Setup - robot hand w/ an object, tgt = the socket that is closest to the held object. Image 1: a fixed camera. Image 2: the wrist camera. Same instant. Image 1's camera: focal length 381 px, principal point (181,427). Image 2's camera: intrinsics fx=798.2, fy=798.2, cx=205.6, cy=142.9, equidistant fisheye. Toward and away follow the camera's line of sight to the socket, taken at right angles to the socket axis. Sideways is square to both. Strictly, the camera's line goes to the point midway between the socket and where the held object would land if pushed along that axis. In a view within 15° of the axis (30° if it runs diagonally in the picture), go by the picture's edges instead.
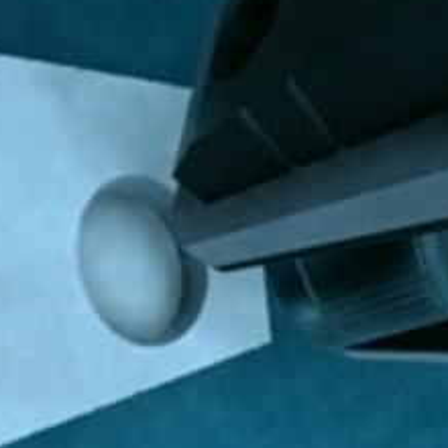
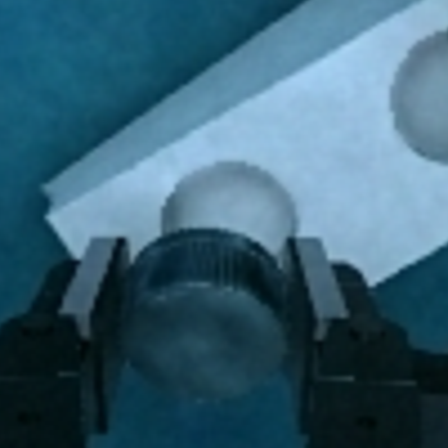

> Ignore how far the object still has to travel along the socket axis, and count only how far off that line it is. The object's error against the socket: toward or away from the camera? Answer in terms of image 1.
Away
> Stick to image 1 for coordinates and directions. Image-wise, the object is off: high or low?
Low
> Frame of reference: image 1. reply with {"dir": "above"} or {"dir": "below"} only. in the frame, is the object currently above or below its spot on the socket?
{"dir": "below"}
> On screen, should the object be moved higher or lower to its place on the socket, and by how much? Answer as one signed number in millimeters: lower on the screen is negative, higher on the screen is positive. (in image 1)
+3 mm
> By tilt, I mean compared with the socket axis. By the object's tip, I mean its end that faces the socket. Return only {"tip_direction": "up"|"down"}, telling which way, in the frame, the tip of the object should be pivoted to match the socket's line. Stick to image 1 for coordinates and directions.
{"tip_direction": "up"}
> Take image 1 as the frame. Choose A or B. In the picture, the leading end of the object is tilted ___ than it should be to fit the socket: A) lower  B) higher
A
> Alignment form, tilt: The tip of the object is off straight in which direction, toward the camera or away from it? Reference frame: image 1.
The tip is off straight by 9° toward the camera.
